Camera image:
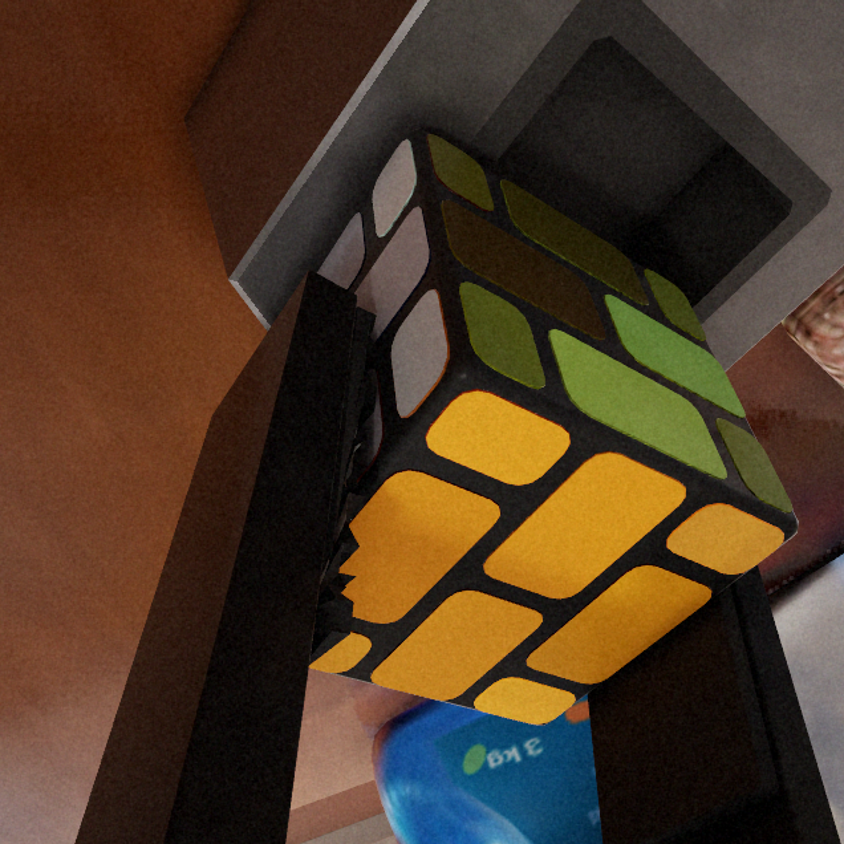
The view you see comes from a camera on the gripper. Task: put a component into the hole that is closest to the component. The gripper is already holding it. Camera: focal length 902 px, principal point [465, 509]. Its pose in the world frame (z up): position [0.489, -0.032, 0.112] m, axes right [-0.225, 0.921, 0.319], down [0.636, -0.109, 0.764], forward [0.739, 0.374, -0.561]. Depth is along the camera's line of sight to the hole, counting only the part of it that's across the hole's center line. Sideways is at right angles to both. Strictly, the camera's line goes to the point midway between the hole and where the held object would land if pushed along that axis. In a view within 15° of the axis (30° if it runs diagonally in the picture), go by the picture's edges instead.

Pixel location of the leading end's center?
[461, 338]
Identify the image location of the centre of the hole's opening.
[588, 264]
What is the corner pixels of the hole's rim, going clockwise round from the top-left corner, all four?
[603, 28], [797, 206], [578, 418], [363, 327]
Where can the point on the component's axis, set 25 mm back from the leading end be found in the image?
[483, 442]
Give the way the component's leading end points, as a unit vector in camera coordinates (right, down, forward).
[-0.13, -0.73, 0.67]
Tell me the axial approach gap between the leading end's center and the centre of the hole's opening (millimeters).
7.0 mm
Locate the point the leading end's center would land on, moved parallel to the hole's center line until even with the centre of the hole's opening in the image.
[448, 311]
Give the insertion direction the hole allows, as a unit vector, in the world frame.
[0.00, 0.00, -1.00]
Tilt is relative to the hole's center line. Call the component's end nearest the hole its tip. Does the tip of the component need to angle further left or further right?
Further left
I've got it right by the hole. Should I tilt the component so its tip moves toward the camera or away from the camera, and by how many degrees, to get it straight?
Tip toward the camera, 10°
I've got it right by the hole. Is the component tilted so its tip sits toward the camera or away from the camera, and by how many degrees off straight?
Tip away from the camera, 10°
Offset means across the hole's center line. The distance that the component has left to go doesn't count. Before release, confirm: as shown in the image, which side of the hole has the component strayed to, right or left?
Left
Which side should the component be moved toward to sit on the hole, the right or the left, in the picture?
right
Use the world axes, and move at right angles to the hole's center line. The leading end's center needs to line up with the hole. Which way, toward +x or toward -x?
-x
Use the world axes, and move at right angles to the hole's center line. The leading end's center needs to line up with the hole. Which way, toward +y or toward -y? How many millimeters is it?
+y, 23.7 mm
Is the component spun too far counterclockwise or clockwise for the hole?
Counterclockwise
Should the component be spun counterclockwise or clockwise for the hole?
Clockwise
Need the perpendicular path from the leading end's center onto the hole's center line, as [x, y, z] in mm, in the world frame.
[-9.3, 23.7, 0.0]
